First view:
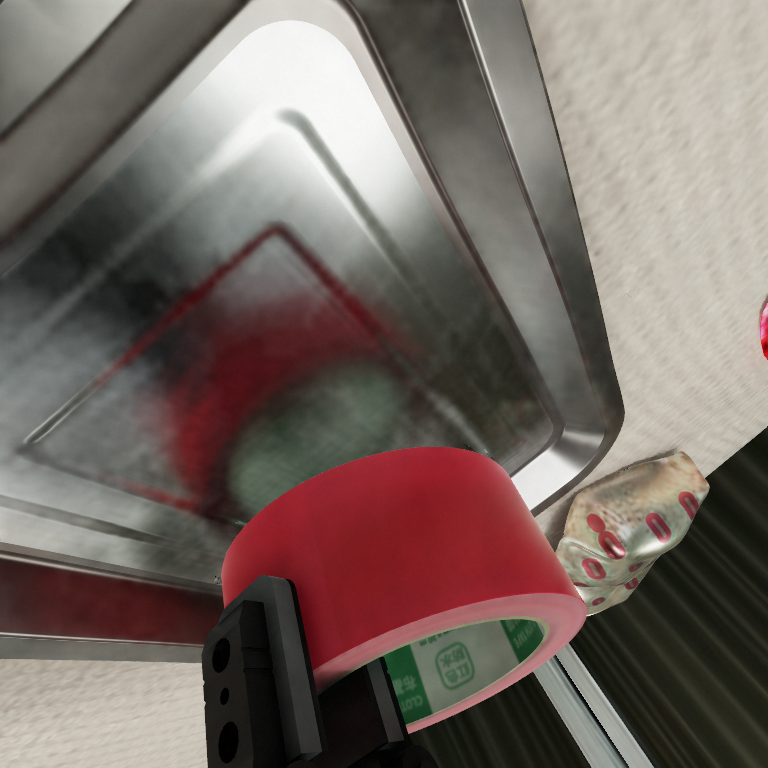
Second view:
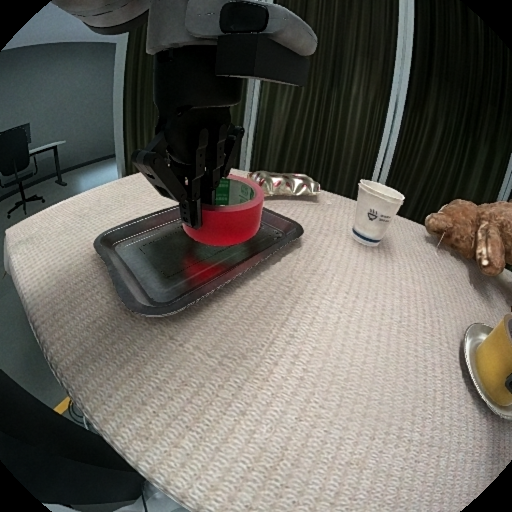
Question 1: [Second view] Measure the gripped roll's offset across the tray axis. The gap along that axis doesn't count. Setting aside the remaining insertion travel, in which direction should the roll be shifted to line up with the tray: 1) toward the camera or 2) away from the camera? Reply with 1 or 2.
1

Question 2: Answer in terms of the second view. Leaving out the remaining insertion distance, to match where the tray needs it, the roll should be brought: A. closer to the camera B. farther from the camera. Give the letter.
A

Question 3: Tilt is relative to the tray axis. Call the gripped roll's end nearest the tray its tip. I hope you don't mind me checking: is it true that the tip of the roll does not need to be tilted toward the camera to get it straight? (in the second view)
No

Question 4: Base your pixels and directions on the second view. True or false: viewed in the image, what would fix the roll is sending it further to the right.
False
